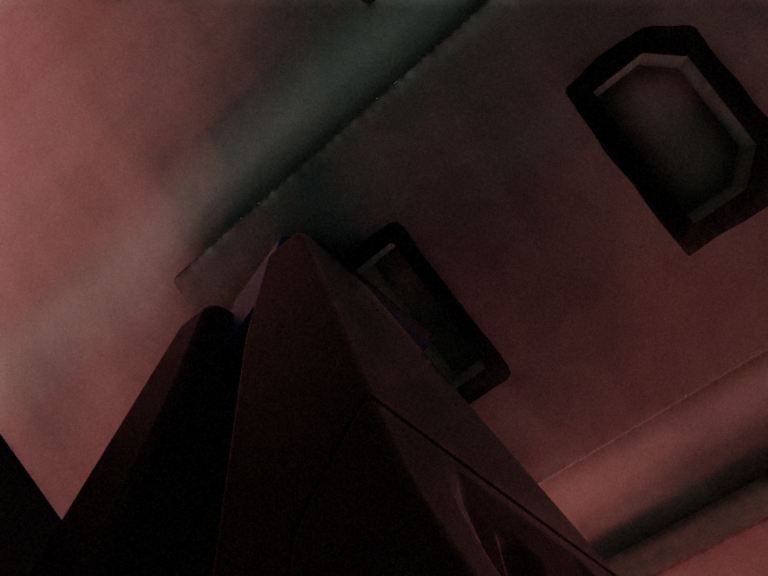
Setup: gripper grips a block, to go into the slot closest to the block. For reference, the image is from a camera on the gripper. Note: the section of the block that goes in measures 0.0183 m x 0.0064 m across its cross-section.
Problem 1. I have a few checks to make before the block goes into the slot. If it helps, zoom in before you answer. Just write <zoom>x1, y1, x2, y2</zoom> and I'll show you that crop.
<zoom>230, 150, 580, 500</zoom>
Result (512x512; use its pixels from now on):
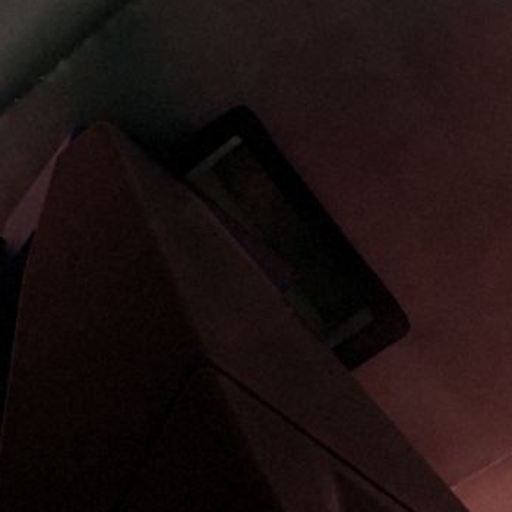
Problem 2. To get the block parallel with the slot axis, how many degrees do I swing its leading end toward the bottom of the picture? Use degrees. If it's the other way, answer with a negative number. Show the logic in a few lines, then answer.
Leading end at [194, 231]
10 mm back along its center line: [155, 258]
If it were straight, that would be at [153, 257]
The difference has a component of 1.2 px toward the bottom of the picture
At about 12.77 px/mm, that's 1.2 / 12.77 = 0.1 mm
Its back end leans asin(0.1 / 10) = 1° that way, so its leading end points toward the top of the picture
So: 1
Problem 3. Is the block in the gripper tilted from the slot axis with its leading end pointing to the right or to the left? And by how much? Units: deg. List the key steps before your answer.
Leading end at [194, 231]
10 mm back along its center line: [155, 258]
If it were straight, that would be at [153, 257]
The difference has a component of 1.5 px to the right
At about 12.32 px/mm, that's 1.5 / 12.32 = 0.1 mm
Its back end leans asin(0.1 / 10) = 1° that way, so its leading end points to the left
So: Left, 1°
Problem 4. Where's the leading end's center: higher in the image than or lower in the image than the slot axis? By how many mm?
Higher, 1.5 mm
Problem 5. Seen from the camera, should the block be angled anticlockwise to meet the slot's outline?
No
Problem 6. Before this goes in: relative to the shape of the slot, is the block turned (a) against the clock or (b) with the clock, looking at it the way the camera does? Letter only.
a
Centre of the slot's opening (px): [272, 251]
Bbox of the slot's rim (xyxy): [170, 131, 377, 367]
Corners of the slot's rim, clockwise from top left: [170, 184], [237, 131], [377, 320], [306, 367]
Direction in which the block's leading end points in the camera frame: [0.27, -0.18, 0.94]
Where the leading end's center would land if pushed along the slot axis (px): [198, 229]
